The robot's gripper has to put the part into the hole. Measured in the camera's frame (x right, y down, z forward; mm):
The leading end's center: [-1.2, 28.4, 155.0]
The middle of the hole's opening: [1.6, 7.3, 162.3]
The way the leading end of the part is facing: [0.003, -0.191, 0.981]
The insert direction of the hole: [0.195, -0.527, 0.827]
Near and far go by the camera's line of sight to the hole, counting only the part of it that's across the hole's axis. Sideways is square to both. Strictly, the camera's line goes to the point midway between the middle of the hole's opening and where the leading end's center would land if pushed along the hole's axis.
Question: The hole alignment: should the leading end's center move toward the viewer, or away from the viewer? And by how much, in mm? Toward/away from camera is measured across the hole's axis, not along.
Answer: toward, 13.3 mm

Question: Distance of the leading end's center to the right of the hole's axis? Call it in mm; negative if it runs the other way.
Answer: 3.8

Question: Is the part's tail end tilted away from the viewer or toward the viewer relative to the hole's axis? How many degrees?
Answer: toward, 23.5°

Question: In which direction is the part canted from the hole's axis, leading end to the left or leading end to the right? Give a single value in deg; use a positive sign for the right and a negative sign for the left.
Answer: -5.0
